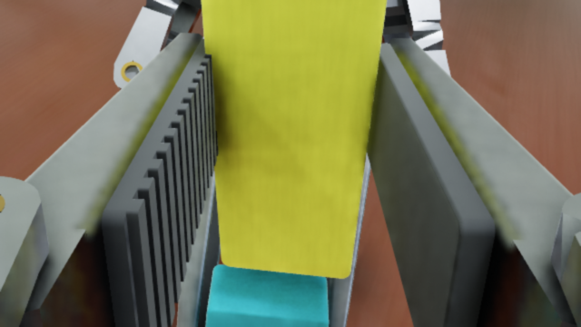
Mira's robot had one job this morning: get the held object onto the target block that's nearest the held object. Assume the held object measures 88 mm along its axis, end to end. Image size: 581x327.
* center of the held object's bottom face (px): (288, 251)
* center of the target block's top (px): (270, 291)
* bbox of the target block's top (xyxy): [207, 261, 329, 322]
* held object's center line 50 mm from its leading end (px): (294, 57)
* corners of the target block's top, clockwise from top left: (214, 261), (327, 273), (329, 322), (207, 310)
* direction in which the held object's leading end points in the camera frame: [-0.02, 0.77, 0.63]
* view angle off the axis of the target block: 38.6°
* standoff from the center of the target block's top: 11.7 mm
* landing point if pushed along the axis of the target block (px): (281, 284)

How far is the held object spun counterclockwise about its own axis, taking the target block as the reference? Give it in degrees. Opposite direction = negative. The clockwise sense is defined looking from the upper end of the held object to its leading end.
-6.2

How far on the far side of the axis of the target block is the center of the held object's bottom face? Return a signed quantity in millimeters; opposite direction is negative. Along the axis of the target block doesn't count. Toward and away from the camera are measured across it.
2.7

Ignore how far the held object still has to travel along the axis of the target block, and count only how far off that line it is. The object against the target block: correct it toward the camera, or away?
toward the camera

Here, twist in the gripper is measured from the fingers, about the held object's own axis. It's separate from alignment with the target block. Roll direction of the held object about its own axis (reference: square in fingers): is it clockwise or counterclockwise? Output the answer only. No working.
clockwise

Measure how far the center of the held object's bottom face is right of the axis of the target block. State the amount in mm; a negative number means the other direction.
2.5

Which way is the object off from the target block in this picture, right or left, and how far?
Right, 2.5 mm
